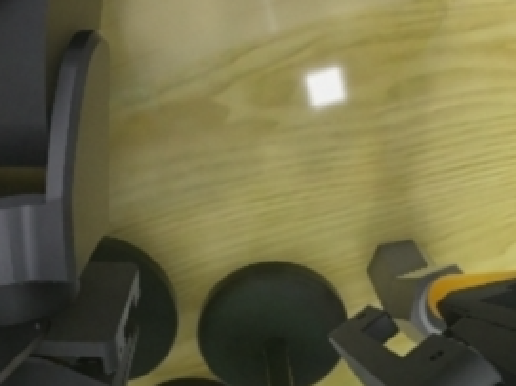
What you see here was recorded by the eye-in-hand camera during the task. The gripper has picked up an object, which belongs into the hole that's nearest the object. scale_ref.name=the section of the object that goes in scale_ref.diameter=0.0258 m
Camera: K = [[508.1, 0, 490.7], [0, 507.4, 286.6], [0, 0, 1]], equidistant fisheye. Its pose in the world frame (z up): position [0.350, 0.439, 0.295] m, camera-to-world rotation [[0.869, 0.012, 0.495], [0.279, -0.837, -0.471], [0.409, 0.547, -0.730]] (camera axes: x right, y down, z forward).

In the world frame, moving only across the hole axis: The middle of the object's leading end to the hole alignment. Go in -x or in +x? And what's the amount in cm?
0.61 cm +x
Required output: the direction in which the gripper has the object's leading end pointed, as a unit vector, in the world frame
[-0.04, -0.53, -0.84]
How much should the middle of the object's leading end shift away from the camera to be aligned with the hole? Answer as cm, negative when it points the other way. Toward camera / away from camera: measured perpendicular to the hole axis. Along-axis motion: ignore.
0.65
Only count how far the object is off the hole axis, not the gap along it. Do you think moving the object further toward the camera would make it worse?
Yes
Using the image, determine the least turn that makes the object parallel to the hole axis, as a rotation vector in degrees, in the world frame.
[0, 0, 0]
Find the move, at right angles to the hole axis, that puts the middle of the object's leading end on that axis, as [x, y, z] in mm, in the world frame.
[6.1, -4.9, 2.9]
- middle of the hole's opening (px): [447, 307]
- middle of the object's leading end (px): [447, 297]
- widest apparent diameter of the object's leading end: 43 px
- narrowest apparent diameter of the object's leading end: 38 px
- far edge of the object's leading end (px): [466, 299]
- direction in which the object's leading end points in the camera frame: [-0.53, -0.02, 0.85]
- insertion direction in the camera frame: [-0.53, -0.01, 0.85]
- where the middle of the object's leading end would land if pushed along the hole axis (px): [438, 297]
